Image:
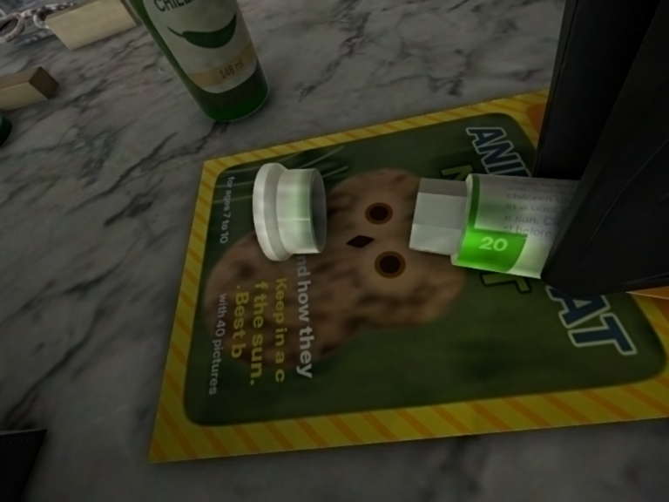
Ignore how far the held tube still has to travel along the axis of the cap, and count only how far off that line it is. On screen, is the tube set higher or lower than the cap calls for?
lower

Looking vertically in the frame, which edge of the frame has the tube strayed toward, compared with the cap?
The bottom edge

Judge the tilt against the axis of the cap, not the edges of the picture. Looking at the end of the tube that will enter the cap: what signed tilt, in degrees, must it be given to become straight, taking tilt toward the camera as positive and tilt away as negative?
10°

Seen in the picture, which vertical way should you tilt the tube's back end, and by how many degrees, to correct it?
Up, 9°
